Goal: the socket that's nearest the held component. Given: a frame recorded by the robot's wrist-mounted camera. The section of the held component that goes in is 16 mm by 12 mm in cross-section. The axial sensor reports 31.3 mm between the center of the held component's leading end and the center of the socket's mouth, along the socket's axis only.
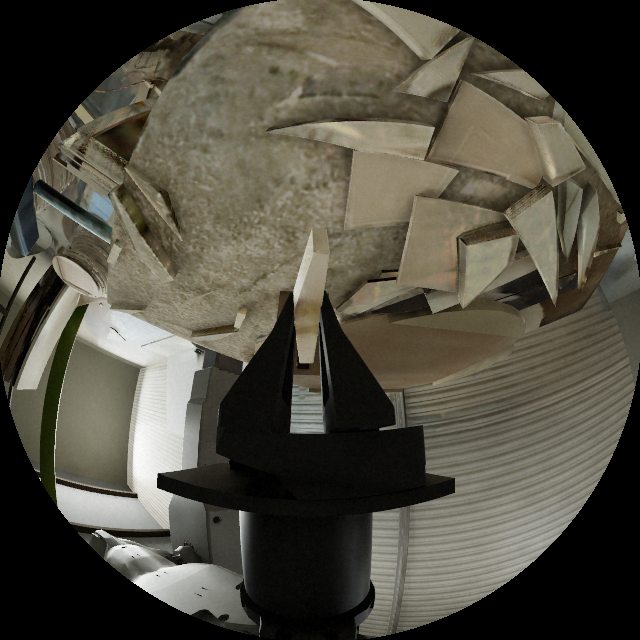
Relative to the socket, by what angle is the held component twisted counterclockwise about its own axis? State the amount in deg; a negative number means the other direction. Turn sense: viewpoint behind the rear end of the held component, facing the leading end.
3
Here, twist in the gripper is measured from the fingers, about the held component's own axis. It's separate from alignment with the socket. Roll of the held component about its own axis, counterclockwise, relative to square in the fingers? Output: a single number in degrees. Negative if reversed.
2
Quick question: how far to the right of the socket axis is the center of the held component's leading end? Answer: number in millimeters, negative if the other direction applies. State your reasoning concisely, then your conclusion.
Leading end at [306, 354], socket at [303, 360]
Gap along the axis ≈ 31.3 mm
Pushed straight in, it lands at [305, 365]
Its miss has a component of 2.2 px right
Scale that way ≈ 1.05 px/mm
Offset = 2.2 / 1.05 = 2.1 mm
Answer: 2.1
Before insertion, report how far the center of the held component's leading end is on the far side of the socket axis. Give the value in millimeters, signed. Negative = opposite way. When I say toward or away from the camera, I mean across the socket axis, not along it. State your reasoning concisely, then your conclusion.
Leading end at [306, 354], socket at [303, 360]
Gap along the axis ≈ 31.3 mm
Pushed straight in, it lands at [305, 365]
Its miss has a component of 4.9 px to the near side
Scale that way ≈ 1.0 px/mm
Offset = 4.9 / 1.0 = 4.9 mm
Answer: -4.9
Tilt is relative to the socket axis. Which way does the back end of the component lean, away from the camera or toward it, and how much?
Away from the camera, 2 degrees.
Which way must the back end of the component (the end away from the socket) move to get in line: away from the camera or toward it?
Toward it
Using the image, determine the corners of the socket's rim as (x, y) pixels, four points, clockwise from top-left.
[297, 352], [310, 352], [309, 369], [296, 368]
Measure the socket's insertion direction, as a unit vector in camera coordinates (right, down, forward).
[-0.08, 0.48, 0.87]
